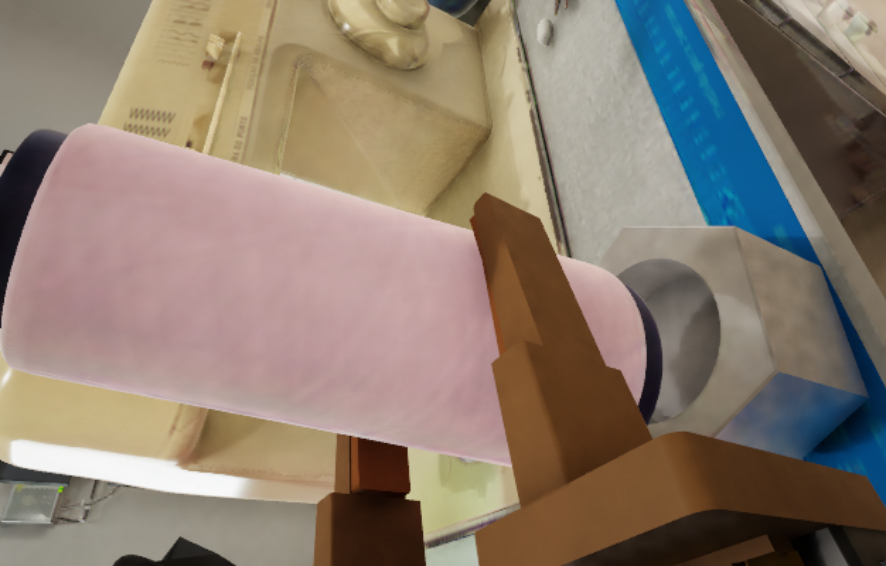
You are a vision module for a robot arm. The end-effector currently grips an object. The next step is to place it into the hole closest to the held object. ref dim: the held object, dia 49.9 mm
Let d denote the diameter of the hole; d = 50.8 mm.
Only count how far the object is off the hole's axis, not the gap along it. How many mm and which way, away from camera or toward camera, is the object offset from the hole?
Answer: 16.9 mm toward the camera.
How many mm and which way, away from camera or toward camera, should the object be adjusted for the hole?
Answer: 16.9 mm away from the camera.
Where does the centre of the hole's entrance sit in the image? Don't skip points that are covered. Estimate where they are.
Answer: x=643, y=338
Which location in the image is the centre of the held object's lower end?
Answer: x=583, y=370
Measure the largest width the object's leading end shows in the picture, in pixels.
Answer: 195 px
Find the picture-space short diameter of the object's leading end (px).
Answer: 138 px
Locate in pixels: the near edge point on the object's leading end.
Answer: x=660, y=395
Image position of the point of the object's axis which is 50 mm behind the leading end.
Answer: x=401, y=327
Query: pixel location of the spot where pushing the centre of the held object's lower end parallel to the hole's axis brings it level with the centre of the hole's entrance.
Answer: x=680, y=392
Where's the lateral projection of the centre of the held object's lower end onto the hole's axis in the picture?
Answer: x=552, y=313
